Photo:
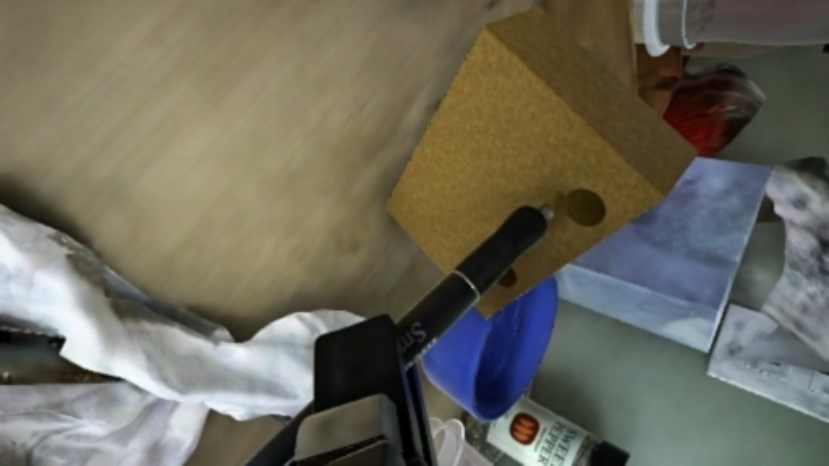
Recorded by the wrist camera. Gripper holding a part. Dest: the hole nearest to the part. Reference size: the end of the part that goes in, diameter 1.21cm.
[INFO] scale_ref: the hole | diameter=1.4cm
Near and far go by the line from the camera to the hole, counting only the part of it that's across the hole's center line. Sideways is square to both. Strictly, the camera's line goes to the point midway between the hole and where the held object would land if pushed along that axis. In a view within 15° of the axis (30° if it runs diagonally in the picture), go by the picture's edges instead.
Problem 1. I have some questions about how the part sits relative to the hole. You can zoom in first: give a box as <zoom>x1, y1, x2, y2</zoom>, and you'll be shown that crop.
<zoom>440, 60, 650, 270</zoom>
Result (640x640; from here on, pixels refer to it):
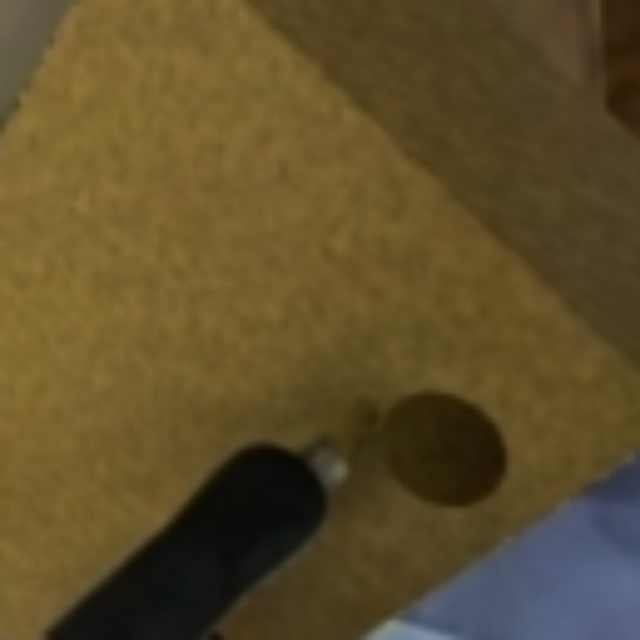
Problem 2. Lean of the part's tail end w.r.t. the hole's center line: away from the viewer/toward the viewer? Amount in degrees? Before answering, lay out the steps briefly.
If it were straight, the part would be seen about 37° from end-on
It's seen about 53° from end-on
Its tail end leans 53 - 37 = 16° away from the viewer, so its leading end points toward the viewer
Answer: 16 deg away
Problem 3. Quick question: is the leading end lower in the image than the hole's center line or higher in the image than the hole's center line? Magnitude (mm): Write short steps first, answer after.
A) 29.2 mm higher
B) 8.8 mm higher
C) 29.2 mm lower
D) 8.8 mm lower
Leading end at [368, 404], hole at [440, 450]
Gap along the axis ≈ 5.3 mm
Pushed straight in, it lands at [391, 384]
Its miss has a component of 82.4 px toward the top of the picture
Scale that way ≈ 9.4 px/mm
Offset = 82.4 / 9.4 = 8.8 mm
Answer: B
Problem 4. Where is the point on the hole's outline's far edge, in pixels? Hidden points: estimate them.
[401, 485]
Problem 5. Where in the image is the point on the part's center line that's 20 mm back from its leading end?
[249, 517]
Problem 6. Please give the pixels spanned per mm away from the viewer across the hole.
7.8
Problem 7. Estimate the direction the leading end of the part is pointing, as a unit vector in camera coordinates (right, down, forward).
[0.72, -0.61, 0.34]
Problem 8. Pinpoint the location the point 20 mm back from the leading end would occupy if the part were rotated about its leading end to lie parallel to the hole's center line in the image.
[273, 490]
